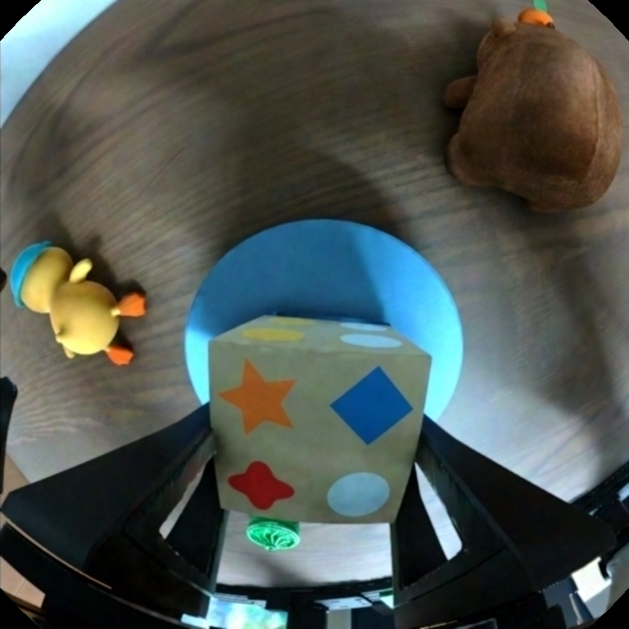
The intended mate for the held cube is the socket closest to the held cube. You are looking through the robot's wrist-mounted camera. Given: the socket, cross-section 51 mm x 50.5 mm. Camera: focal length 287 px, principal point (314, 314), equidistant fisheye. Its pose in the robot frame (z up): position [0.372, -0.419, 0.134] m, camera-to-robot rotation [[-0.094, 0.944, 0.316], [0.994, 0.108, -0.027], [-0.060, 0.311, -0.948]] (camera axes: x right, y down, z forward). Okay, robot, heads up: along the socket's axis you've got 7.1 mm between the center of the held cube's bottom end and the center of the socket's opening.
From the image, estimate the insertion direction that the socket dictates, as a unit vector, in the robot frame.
[0.00, 0.00, -1.00]
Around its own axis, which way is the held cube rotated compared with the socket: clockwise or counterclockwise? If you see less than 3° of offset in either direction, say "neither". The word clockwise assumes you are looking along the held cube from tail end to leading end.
neither
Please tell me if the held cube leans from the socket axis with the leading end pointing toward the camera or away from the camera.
Away
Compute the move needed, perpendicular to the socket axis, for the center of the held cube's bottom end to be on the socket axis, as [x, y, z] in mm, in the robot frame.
[0.6, 0.1, 0.0]
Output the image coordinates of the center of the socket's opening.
(321, 373)
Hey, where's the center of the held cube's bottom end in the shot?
(320, 381)
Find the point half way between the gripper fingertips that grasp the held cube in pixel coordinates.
(317, 404)
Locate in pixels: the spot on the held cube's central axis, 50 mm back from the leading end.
(313, 453)
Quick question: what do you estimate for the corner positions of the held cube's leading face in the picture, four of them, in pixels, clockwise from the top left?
(263, 314), (389, 325), (372, 439), (259, 428)
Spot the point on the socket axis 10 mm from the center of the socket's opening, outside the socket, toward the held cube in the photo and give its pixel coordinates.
(320, 386)
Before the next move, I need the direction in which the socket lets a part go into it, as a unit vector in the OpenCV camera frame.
[0.06, -0.31, 0.95]
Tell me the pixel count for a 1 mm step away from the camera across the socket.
2.1
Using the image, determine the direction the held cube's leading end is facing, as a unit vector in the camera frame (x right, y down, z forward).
[0.05, -0.11, 0.99]
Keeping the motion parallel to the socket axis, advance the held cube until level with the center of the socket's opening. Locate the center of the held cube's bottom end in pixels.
(321, 372)
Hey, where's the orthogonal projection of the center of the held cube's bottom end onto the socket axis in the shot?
(321, 382)
